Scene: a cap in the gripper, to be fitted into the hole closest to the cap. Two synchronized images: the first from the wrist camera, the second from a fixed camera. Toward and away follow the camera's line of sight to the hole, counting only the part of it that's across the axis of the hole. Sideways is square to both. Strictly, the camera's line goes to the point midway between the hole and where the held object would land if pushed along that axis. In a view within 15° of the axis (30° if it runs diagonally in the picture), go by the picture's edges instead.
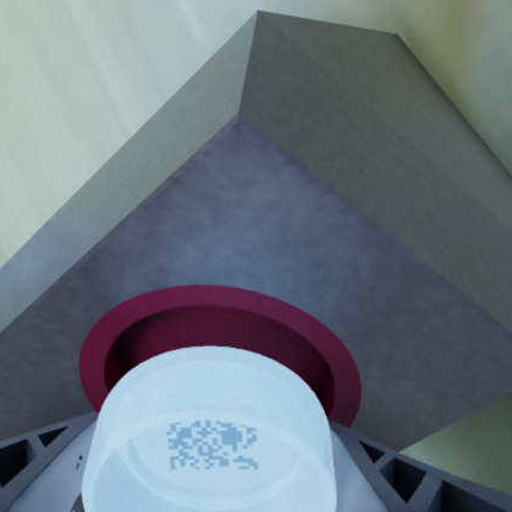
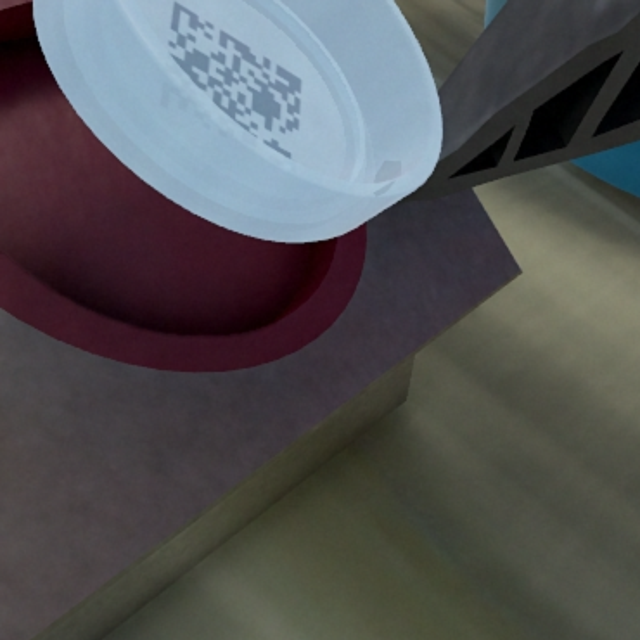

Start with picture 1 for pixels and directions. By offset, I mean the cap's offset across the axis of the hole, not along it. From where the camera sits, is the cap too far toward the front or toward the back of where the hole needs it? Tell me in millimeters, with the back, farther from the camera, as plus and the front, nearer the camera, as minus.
-4.8 mm
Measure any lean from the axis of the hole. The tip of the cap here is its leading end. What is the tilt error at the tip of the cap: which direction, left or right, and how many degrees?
Left, 3°
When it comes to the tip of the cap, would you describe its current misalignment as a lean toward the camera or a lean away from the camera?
Away
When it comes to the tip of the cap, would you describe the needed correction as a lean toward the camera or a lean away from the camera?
Toward
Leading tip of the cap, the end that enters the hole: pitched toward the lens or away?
Away
